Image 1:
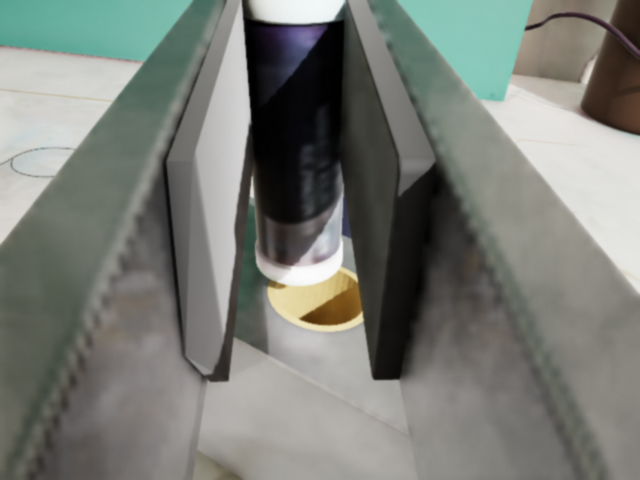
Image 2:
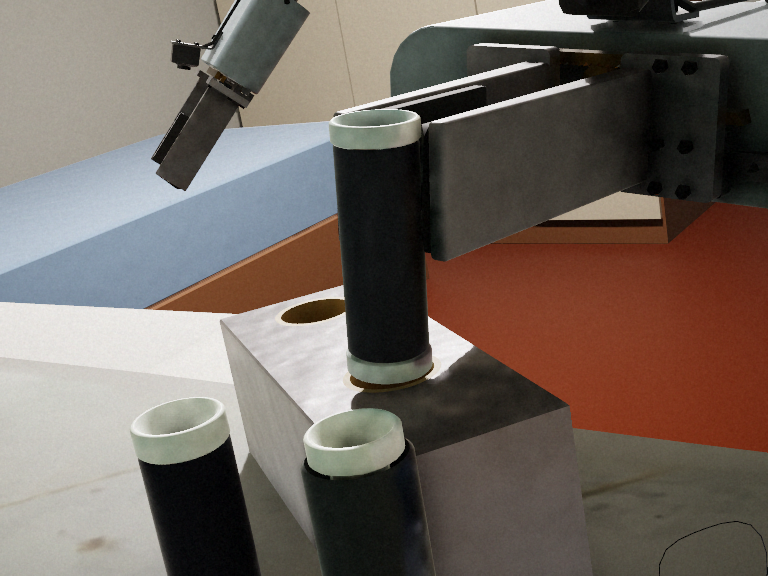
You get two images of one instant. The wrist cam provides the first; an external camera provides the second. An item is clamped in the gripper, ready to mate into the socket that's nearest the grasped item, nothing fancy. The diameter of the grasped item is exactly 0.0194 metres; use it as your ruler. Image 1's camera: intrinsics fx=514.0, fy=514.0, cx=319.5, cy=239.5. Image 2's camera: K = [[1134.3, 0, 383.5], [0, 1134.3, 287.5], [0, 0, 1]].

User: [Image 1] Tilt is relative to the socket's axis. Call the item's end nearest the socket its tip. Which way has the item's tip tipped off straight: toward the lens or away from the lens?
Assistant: Away from the lens, by 3°.
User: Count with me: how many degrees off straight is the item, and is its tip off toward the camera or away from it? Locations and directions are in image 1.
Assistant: 3 degrees, away from the camera.
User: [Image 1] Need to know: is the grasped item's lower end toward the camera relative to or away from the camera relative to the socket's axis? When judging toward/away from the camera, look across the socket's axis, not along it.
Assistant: Away
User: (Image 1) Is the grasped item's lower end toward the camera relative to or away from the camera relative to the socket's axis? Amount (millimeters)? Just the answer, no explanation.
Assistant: 5.6 mm away
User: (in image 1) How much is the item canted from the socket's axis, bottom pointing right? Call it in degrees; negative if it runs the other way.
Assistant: +7
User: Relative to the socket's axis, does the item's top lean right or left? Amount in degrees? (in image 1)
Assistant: 7° left
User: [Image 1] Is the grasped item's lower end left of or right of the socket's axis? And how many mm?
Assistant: 5.9 mm left
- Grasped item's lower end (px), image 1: (299, 258)
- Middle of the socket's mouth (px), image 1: (320, 293)
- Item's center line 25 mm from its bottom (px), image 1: (298, 159)
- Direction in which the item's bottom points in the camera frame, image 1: [-0.01, 0.80, 0.59]
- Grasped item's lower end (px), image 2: (389, 367)
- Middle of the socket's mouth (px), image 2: (391, 371)
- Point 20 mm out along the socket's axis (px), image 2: (377, 291)
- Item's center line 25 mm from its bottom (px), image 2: (383, 263)
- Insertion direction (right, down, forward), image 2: [0.17, 0.94, 0.29]
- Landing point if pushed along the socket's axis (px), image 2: (393, 384)
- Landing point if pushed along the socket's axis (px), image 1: (297, 273)
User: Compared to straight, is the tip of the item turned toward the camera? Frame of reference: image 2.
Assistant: No
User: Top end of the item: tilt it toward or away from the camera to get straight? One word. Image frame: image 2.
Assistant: away
